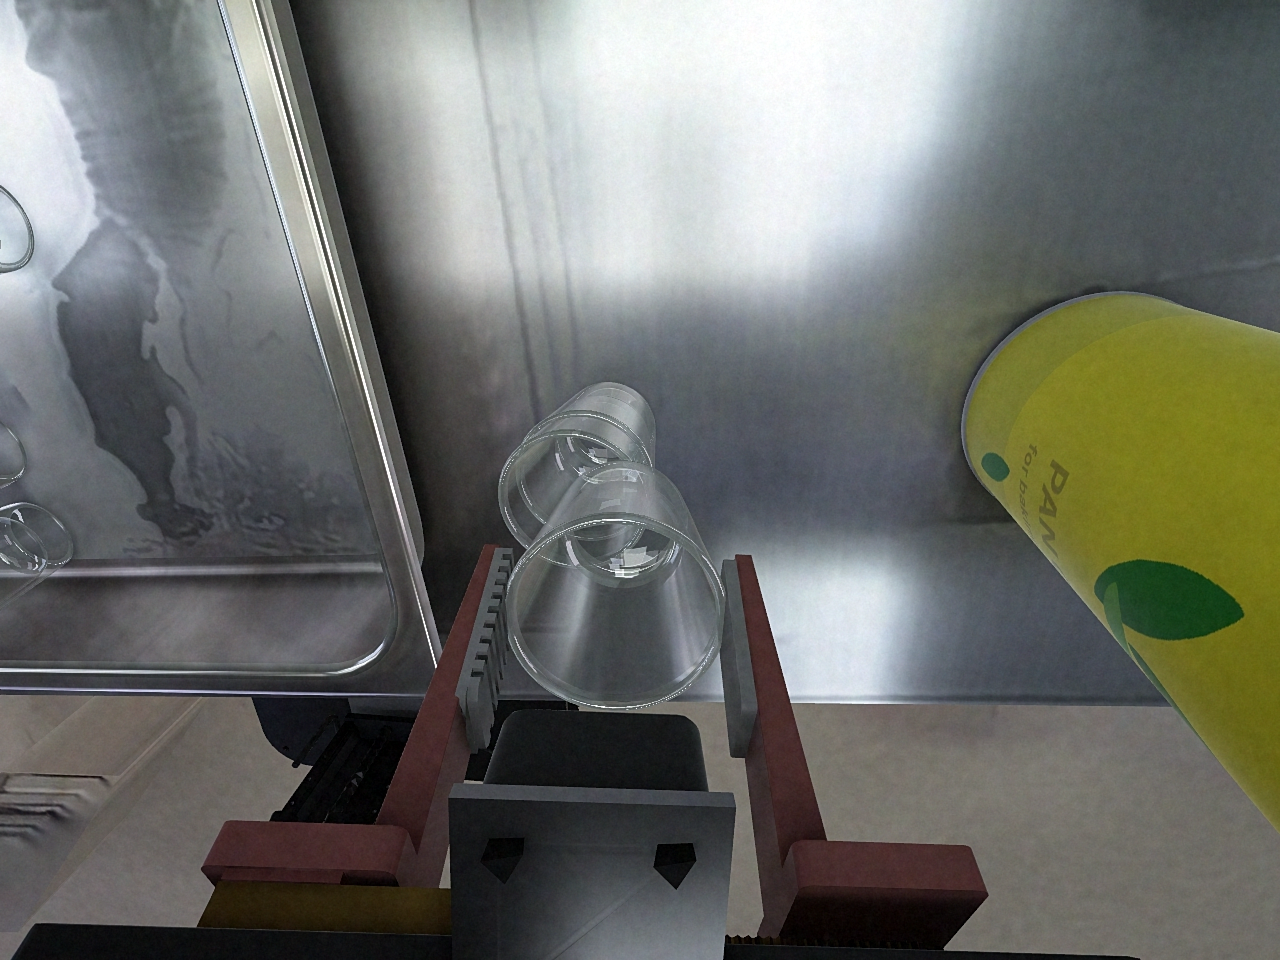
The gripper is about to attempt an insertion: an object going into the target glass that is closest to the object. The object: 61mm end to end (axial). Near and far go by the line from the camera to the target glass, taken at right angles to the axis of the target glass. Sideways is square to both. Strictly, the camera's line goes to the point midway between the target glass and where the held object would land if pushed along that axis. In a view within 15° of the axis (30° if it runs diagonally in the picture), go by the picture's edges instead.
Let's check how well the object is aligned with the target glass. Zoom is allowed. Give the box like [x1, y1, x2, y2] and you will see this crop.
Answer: [470, 360, 890, 780]
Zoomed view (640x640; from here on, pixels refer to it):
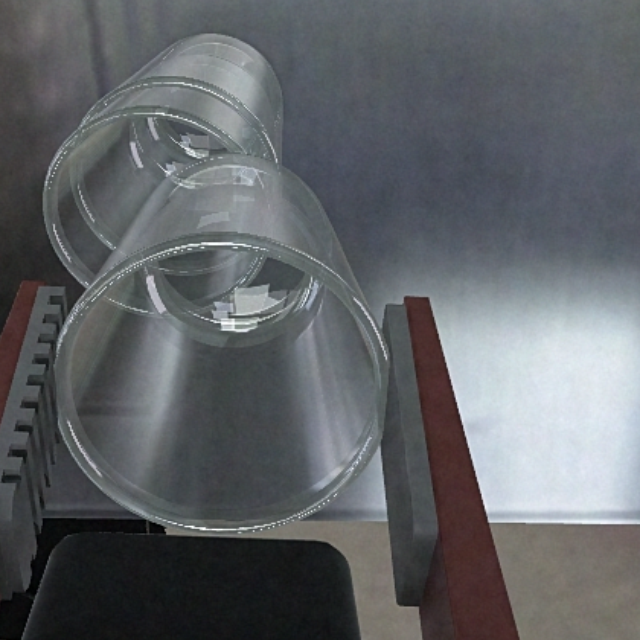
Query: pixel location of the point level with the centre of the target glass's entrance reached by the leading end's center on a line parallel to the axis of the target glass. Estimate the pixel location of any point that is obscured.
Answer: (241, 218)
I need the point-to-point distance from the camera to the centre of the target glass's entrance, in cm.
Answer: 22.1 cm
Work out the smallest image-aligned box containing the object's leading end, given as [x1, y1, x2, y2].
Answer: [137, 150, 329, 327]
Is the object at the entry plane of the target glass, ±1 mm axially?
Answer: No
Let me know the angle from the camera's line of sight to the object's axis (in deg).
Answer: 23.2°
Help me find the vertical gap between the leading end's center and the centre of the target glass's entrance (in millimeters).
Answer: 11.2 mm
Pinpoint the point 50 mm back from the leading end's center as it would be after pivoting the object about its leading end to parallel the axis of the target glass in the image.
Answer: (188, 385)
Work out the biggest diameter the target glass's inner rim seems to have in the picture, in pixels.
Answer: 216 px
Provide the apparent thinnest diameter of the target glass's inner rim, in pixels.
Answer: 187 px
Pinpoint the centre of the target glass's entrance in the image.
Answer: (155, 219)
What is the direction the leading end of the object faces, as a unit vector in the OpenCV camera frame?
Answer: [0.01, -0.34, 0.94]
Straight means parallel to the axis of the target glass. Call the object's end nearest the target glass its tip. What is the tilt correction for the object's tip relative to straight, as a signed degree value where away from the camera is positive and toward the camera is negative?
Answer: -6.9°
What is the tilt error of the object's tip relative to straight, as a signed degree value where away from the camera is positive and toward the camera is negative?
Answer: +6.9°
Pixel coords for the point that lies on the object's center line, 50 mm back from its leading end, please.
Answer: (222, 364)
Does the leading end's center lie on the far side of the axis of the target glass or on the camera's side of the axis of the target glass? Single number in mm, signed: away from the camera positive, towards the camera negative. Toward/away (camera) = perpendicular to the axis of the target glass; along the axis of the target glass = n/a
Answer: -8.3
